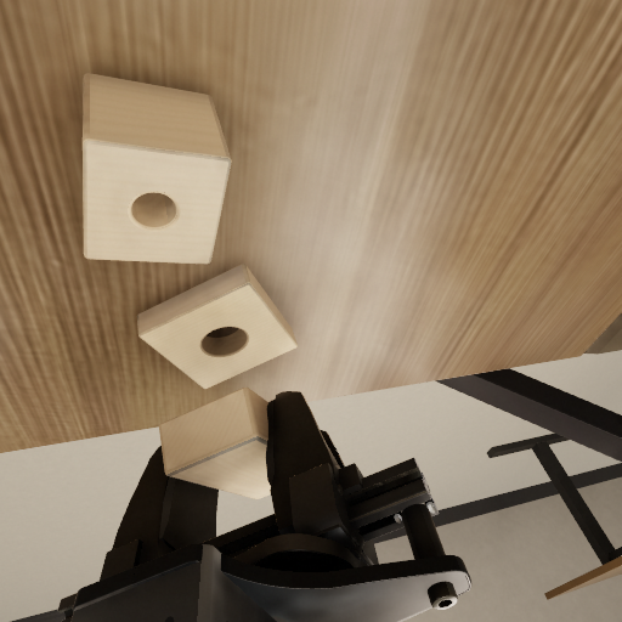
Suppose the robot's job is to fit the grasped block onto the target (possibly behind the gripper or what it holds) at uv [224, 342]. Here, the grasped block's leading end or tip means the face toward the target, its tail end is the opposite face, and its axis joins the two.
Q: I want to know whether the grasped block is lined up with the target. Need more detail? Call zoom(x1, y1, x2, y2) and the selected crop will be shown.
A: zoom(50, 290, 320, 560)
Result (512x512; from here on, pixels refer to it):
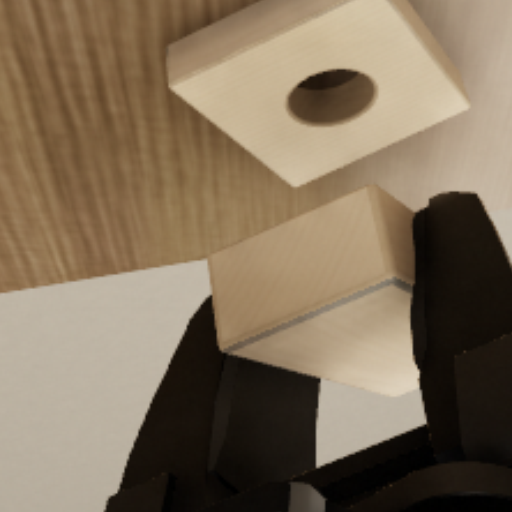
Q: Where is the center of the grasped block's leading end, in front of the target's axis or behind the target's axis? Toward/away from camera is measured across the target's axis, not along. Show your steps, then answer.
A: Leading end at (372, 262), target at (332, 98)
Gap along the axis ≈ 34.0 mm
Pushed straight on, it lands at (339, 112)
Its miss has a component of 15.4 px away from the viewer
Scale that way ≈ 3.03 px/mm
Offset = 15.4 / 3.03 = 5.1 mm
Answer: behind
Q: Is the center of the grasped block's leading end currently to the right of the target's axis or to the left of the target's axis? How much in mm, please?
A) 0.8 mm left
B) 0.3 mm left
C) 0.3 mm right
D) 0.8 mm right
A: D
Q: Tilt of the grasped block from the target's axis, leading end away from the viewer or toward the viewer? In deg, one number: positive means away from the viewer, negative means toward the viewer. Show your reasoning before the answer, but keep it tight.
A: If it were straight, the grasped block would be seen about 63° from end-on
It's seen about 68° from end-on
Its tail end leans 68 - 63 = 5° away from the viewer, so its leading end points toward the viewer
Answer: -5
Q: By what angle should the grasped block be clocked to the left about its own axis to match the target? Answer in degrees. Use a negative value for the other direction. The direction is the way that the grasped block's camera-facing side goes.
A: -1
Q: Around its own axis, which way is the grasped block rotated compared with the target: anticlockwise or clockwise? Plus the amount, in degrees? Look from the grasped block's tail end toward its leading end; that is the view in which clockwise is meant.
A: 1 degree anticlockwise
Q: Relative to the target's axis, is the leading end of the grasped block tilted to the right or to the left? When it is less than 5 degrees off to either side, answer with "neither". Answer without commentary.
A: neither
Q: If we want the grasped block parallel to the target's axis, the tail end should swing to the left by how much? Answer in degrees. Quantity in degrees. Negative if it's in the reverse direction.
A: 1
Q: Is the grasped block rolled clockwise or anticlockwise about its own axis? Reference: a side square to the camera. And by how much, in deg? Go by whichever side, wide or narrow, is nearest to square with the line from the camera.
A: 21 degrees anticlockwise
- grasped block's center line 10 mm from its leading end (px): (386, 315)
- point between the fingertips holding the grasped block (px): (362, 273)
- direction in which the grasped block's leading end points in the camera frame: [-0.30, -0.79, 0.54]
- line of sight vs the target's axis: 53 degrees
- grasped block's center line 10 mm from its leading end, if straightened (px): (384, 314)
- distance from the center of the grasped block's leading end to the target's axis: 5.2 mm
